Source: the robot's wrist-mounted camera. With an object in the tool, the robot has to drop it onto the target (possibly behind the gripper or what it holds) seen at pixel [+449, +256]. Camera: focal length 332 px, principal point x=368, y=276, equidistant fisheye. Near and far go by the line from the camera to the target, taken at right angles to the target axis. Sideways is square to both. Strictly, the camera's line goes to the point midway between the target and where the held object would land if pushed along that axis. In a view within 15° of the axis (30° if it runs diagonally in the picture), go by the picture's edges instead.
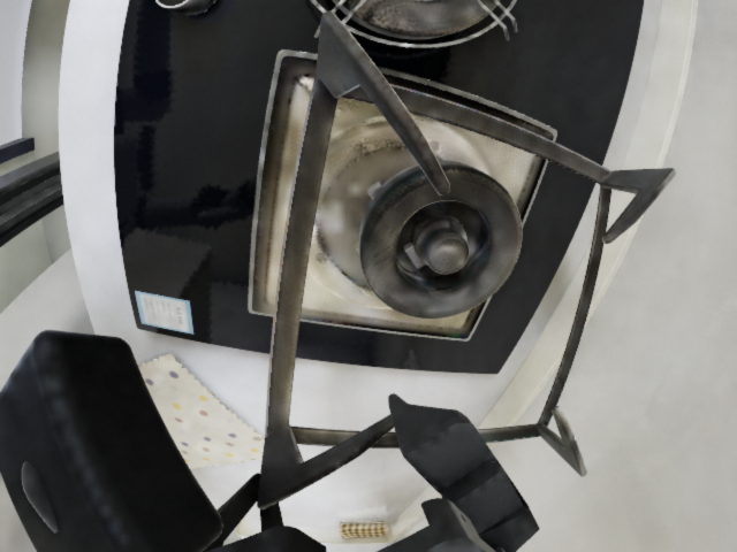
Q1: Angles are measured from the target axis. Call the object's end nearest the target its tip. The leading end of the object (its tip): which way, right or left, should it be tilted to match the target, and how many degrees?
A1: Right, 16°
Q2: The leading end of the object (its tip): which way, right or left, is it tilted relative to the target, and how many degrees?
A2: Left, 16°
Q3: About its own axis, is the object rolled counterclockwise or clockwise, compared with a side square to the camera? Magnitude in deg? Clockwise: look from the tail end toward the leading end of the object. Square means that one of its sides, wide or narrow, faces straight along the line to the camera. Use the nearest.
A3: Counterclockwise, 18°
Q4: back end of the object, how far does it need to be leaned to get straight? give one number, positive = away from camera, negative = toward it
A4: +13°
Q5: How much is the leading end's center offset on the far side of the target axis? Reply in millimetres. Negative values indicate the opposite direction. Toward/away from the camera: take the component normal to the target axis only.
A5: 2.7
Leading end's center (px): x=469, y=297
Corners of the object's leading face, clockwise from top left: x=316, y=69, x=612, y=172, x=542, y=435, x=264, y=439
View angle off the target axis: 33°
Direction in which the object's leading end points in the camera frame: [-0.18, -0.19, 0.97]
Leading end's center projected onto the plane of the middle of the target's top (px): x=448, y=260
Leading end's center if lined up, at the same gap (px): x=470, y=292
